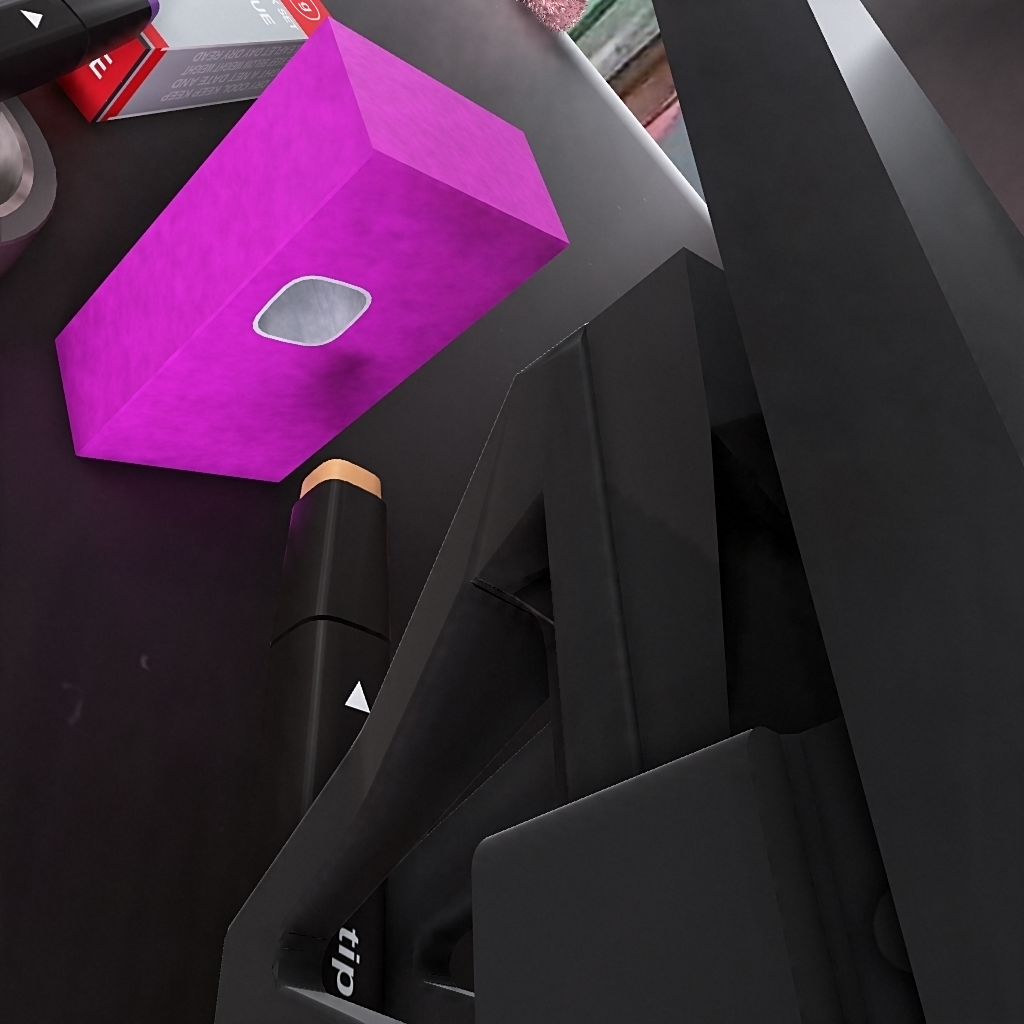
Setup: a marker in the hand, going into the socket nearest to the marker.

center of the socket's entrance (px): [312, 312]
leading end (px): [341, 481]
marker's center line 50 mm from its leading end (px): [321, 787]
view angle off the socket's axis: 56°
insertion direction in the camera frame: [-0.31, -0.88, 0.35]
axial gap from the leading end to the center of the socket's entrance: 33.7 mm
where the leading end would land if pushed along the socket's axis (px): [292, 306]
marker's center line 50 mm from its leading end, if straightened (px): [431, 794]
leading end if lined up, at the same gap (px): [363, 484]
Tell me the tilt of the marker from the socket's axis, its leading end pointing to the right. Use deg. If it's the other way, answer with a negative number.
15
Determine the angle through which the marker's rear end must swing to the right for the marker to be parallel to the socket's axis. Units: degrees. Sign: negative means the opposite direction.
15
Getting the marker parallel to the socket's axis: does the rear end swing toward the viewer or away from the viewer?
away
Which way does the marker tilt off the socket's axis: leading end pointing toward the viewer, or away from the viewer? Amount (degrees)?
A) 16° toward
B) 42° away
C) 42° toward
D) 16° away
D
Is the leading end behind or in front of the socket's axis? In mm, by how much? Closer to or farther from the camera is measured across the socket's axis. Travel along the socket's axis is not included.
in front, 3.2 mm
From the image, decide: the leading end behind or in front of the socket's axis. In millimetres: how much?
in front, 3.2 mm
